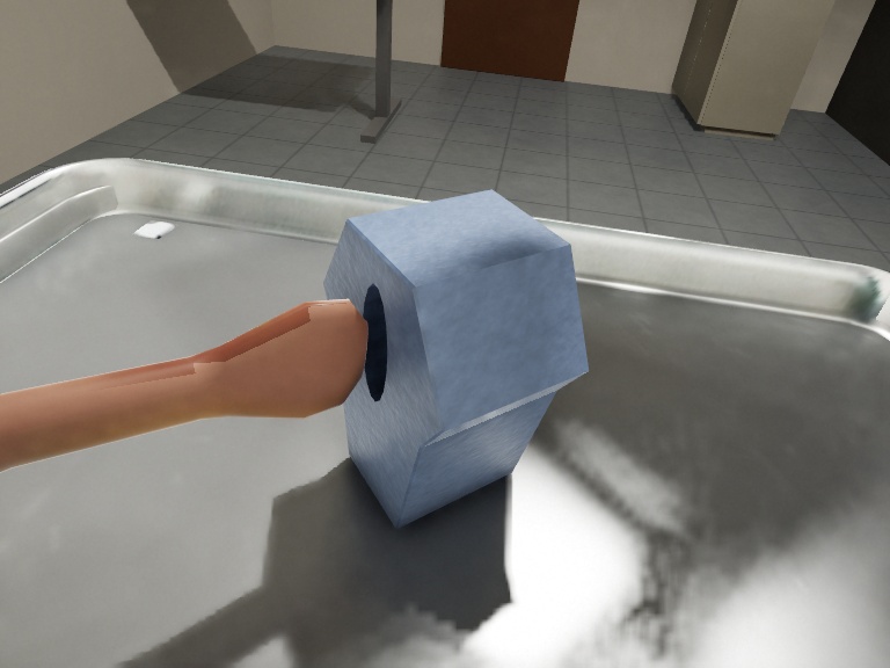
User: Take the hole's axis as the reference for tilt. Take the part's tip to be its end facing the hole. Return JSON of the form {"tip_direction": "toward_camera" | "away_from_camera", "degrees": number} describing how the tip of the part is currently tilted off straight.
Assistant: {"tip_direction": "away_from_camera", "degrees": 3.2}
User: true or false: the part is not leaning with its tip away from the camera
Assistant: false
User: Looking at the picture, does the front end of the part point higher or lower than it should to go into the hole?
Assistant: lower
